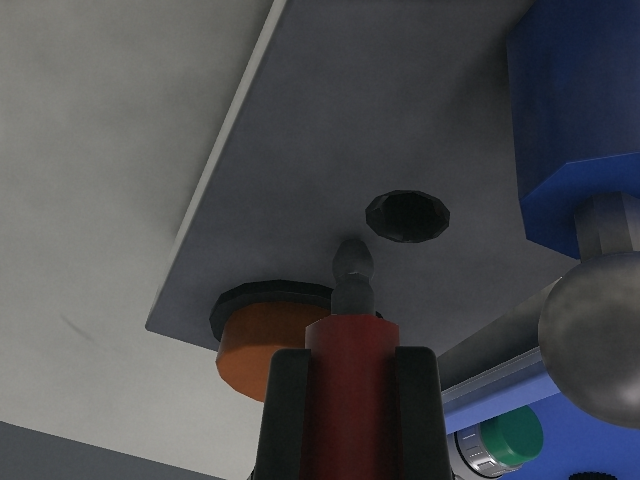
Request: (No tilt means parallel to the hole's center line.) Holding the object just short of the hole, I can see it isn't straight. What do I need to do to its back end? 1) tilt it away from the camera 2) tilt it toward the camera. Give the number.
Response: 2
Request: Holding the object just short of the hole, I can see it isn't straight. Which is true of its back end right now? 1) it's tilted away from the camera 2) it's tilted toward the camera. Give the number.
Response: 1
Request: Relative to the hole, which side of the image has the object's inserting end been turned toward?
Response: Left
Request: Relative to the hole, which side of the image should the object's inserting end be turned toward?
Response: Right
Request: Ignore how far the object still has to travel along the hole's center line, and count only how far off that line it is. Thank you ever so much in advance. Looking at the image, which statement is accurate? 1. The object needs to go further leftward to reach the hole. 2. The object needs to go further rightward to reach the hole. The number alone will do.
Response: 2
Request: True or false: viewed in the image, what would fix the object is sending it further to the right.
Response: True
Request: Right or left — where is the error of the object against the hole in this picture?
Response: Left
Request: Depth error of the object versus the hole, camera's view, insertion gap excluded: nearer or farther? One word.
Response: farther
